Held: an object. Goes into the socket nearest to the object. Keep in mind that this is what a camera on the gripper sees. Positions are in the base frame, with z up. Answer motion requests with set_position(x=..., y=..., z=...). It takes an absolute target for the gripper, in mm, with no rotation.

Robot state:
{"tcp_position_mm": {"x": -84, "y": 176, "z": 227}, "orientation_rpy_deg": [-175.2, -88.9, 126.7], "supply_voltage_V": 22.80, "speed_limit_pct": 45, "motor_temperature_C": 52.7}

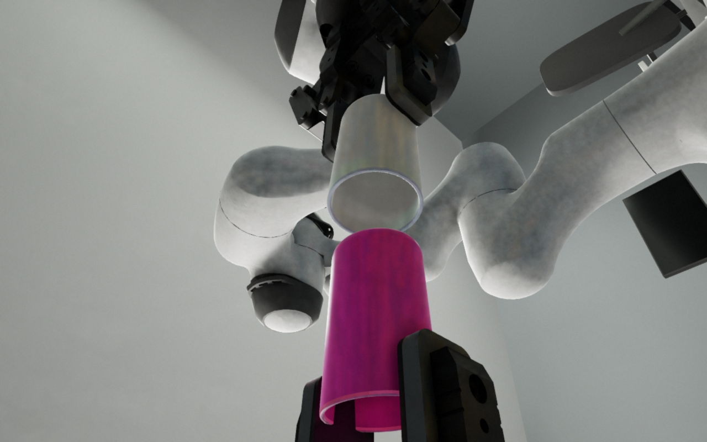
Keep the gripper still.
set_position(x=-84, y=176, z=227)
